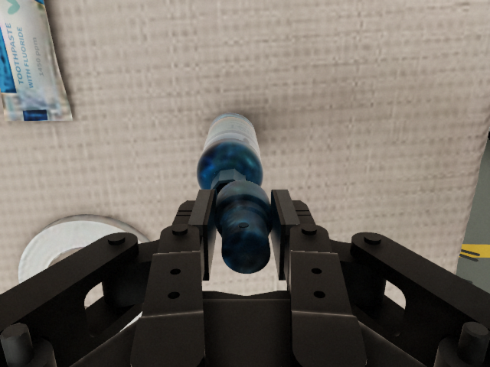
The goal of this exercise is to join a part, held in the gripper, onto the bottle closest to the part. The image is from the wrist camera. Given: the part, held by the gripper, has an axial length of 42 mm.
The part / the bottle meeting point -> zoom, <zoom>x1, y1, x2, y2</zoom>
<zoom>190, 130, 340, 280</zoom>
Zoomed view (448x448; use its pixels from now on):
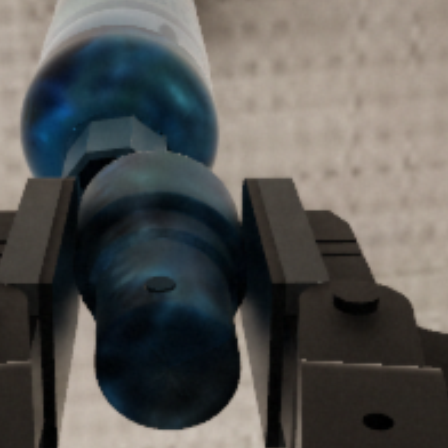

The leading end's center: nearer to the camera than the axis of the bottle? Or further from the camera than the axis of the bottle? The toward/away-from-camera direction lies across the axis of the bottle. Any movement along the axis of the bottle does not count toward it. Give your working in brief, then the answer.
Leading end at (158, 222), bottle at (115, 201)
Gap along the axis ≈ 14.1 mm
Pushed straight on, it lands at (157, 188)
Its miss has a component of 13.2 px nearer to the camera
Scale that way ≈ 5.64 px/mm
Offset = 13.2 / 5.64 = 2.3 mm
Answer: nearer
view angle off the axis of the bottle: 22 deg
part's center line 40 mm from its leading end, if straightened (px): (161, 357)
